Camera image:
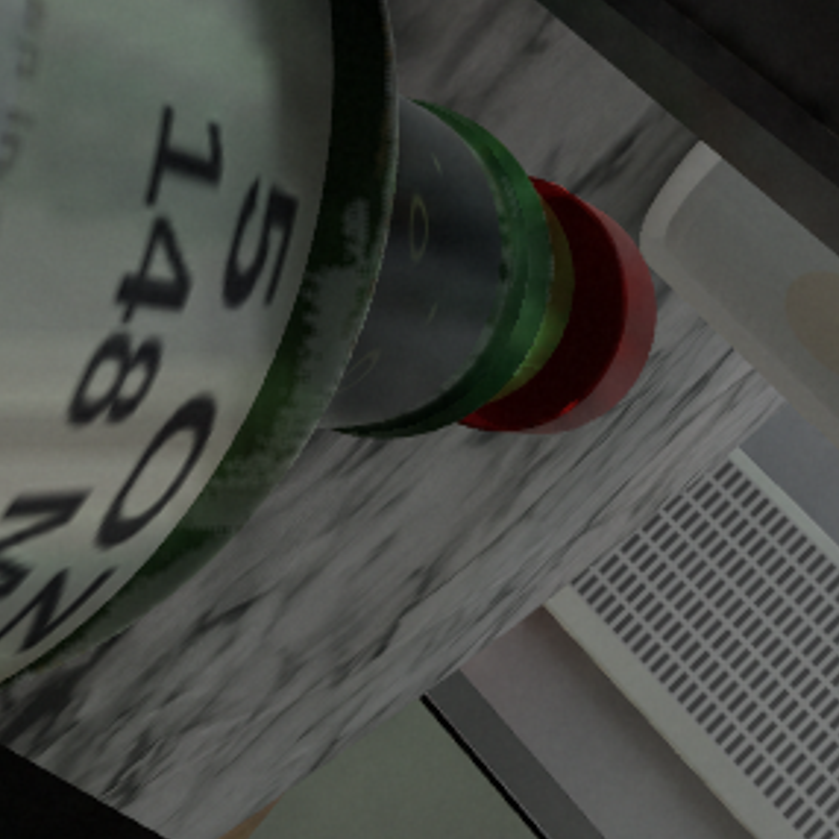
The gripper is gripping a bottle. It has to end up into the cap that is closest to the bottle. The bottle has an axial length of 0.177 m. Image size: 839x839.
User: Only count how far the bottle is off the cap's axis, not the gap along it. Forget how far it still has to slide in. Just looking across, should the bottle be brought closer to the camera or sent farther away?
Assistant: closer
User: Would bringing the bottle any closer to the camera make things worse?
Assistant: No
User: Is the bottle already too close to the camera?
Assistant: No
